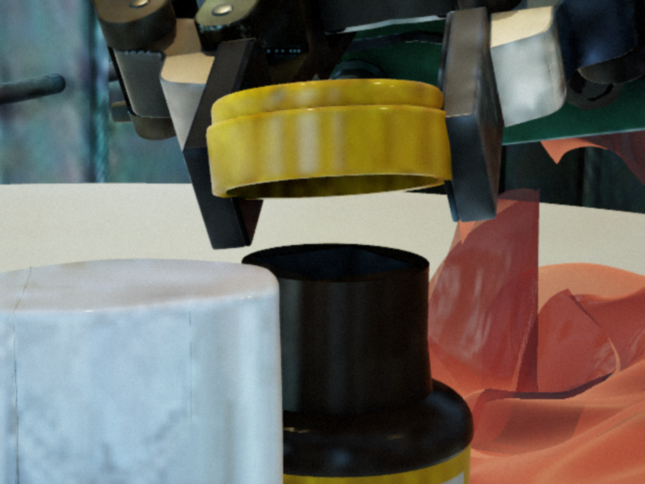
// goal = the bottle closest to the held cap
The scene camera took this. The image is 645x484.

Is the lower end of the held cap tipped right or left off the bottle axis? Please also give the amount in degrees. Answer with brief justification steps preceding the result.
Lower end at [332, 187]
10 mm back along its center line: [328, 127]
If it were straight, that would be at [332, 127]
The difference has a component of 3.8 px left
At about 6.03 px/mm, that's 3.8 / 6.03 = 0.6 mm
Its top leans asin(0.6 / 10) = 3° that way, so its lower end points right
Answer: Right, 3°
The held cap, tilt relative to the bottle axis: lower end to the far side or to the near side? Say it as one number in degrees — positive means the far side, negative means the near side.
-15
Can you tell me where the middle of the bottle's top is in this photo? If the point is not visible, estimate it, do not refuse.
[335, 261]
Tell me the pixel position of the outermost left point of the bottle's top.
[240, 260]
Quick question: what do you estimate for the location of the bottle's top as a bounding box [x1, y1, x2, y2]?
[241, 242, 429, 282]
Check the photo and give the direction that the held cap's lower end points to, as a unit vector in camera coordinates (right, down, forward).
[0.06, 1.00, -0.06]
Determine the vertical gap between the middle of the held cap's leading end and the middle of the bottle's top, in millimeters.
12.6 mm
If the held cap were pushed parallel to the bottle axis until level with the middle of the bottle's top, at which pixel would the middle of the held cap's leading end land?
[331, 261]
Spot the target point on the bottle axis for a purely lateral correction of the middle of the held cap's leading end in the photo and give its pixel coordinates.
[335, 187]
